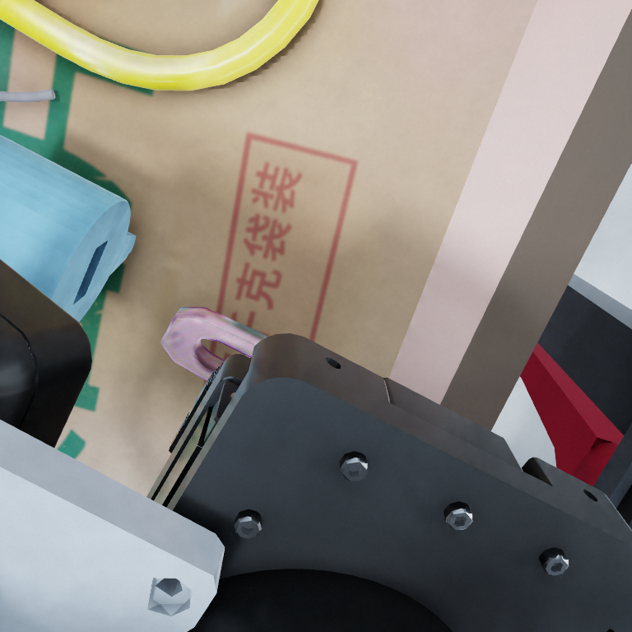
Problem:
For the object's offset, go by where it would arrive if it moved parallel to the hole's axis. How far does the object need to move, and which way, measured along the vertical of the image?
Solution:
3.3 mm toward the top
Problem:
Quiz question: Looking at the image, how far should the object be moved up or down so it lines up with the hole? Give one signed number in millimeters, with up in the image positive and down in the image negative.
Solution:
+3.3 mm
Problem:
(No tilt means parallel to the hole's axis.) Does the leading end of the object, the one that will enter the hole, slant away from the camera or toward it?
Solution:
toward
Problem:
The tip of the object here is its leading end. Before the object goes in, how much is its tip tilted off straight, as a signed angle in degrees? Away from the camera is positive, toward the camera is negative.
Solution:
-2°
